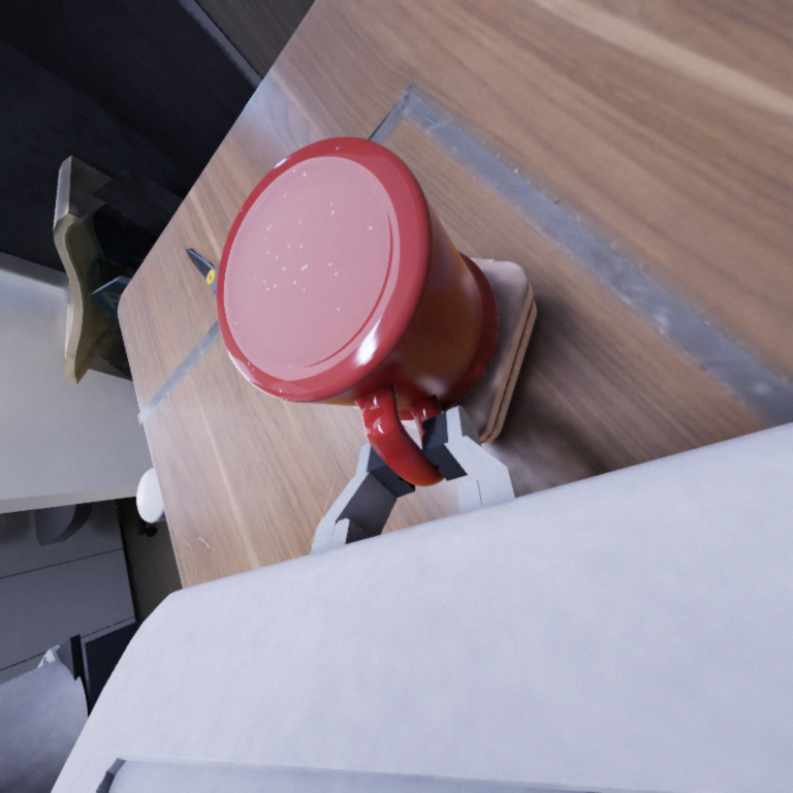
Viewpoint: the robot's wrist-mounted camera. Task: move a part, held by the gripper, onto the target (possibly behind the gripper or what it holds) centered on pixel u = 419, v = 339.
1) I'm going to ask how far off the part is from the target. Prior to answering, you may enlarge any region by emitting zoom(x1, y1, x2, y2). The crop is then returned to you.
zoom(190, 110, 610, 530)
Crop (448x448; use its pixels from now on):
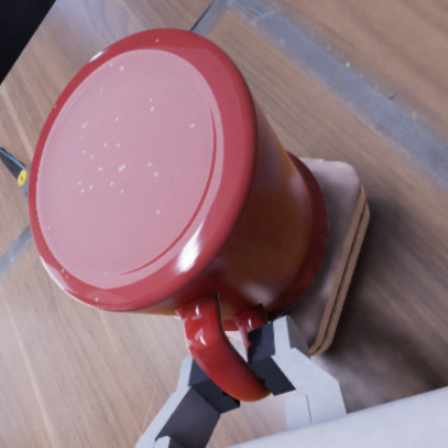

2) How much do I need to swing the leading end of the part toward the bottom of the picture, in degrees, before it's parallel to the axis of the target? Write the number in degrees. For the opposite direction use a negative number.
3

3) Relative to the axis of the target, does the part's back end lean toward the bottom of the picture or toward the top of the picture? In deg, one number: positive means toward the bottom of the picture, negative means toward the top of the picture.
3

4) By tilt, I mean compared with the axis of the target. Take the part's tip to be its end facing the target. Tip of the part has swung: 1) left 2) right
1

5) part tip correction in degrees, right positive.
3
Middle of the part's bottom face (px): [231, 236]
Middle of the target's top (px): [244, 245]
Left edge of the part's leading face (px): [153, 249]
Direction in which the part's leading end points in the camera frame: [0.43, 0.06, 0.90]
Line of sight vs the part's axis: 28°
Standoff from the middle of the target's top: 15.3 mm
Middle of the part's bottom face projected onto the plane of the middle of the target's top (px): [243, 245]
